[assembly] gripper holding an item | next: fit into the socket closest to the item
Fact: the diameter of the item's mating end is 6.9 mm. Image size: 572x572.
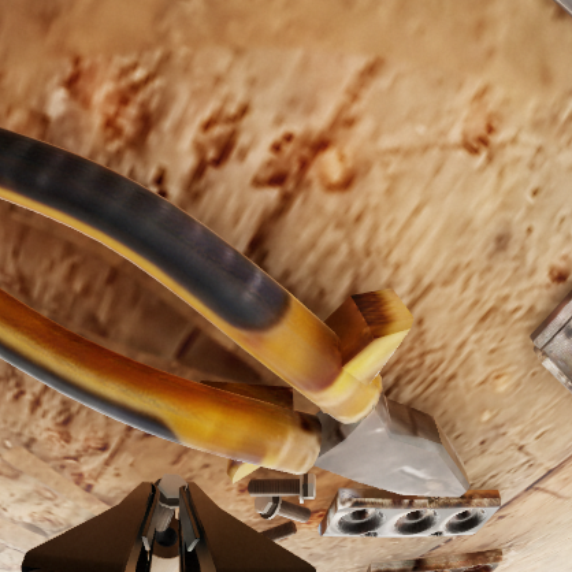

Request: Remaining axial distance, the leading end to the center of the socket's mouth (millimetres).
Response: 3 mm
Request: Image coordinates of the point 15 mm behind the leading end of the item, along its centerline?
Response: [167, 502]
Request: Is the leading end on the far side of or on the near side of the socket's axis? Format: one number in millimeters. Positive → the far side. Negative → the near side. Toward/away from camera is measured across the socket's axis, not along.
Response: 2
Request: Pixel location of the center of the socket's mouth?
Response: [166, 536]
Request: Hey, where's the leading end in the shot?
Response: [159, 525]
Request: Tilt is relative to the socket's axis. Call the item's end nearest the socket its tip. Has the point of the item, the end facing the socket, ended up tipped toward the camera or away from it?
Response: Toward the camera
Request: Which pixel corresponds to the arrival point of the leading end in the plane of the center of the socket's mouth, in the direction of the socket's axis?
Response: [158, 528]
